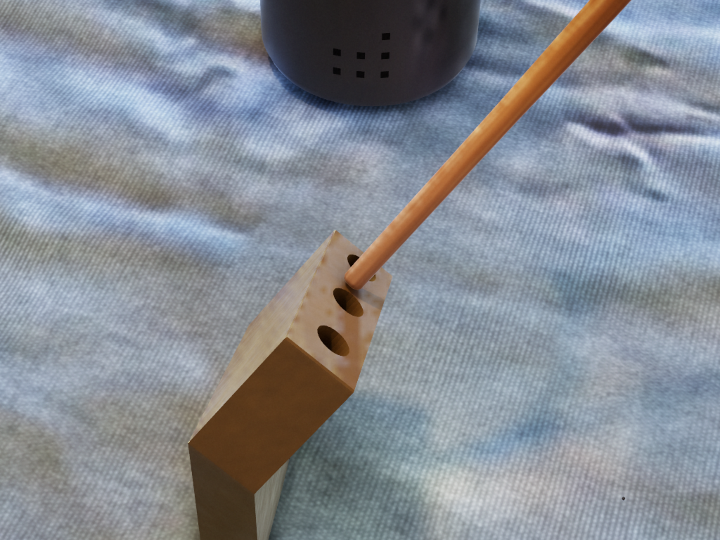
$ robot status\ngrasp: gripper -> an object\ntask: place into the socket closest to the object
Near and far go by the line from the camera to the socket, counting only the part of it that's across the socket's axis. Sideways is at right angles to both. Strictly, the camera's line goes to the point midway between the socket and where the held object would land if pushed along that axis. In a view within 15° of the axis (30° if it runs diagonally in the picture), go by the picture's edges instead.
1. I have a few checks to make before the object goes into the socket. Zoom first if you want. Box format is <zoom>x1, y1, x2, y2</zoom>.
<zoom>290, 230, 420, 360</zoom>
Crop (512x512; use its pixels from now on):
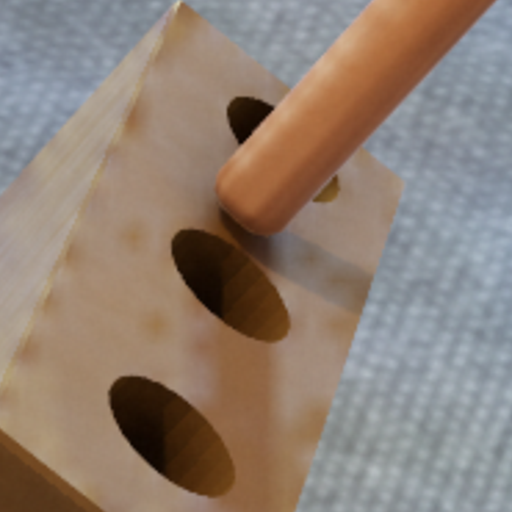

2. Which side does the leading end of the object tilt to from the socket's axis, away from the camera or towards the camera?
towards

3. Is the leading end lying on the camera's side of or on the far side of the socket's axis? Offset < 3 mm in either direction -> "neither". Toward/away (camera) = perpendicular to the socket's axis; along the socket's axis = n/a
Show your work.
Leading end at (236, 216), socket at (230, 285)
Gap along the axis ≈ 0.7 mm
Pushed straight in, it lands at (230, 223)
Its miss has a component of 44.6 px away from the camera
Scale that way ≈ 6.68 px/mm
Offset = 44.6 / 6.68 = 6.7 mm
=> far side
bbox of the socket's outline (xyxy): [170, 228, 290, 342]
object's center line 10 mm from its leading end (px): (339, 103)
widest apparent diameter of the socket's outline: 152 px
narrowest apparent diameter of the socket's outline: 66 px
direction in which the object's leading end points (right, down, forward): [-0.67, 0.73, 0.15]
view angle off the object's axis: 81°
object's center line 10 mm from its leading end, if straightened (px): (332, 113)
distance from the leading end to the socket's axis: 7.2 mm
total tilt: 16°
